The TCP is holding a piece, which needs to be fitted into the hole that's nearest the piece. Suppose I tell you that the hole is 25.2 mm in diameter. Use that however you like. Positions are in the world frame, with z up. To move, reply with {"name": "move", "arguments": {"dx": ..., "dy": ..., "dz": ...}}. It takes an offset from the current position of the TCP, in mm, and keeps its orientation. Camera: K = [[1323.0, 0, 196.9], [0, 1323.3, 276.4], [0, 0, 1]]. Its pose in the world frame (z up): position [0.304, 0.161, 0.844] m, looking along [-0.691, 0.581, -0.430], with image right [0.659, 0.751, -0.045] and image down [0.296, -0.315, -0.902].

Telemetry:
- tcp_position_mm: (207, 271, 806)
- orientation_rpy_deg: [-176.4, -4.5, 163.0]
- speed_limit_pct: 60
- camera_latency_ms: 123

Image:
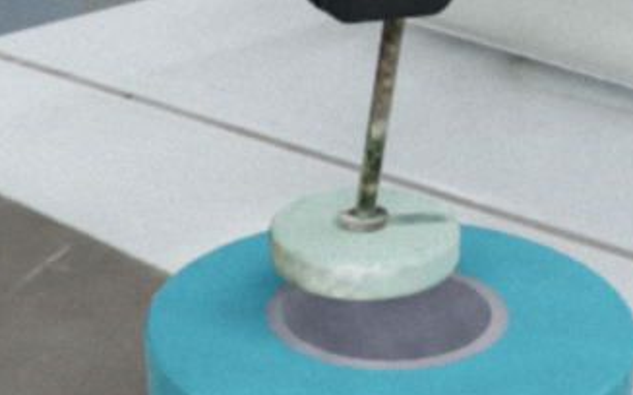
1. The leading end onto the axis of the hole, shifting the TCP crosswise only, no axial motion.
{"name": "move", "arguments": {"dx": 4, "dy": -1, "dz": 0}}
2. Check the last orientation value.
[-176.4, -4.5, 163.0]
